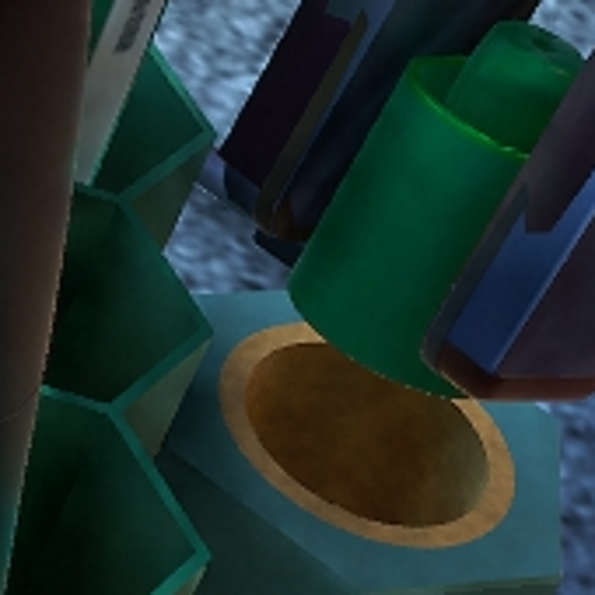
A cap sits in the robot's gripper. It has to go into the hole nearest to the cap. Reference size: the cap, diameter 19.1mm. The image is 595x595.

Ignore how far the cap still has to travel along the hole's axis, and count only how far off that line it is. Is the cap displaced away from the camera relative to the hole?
No
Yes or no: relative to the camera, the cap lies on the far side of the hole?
No
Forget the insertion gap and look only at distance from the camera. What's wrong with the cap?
Too close to the camera.
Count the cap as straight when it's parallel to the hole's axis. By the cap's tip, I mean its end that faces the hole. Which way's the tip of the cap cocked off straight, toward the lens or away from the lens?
Toward
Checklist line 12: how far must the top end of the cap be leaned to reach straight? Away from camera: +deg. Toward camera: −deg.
-13.2°
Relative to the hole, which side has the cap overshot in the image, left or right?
Left
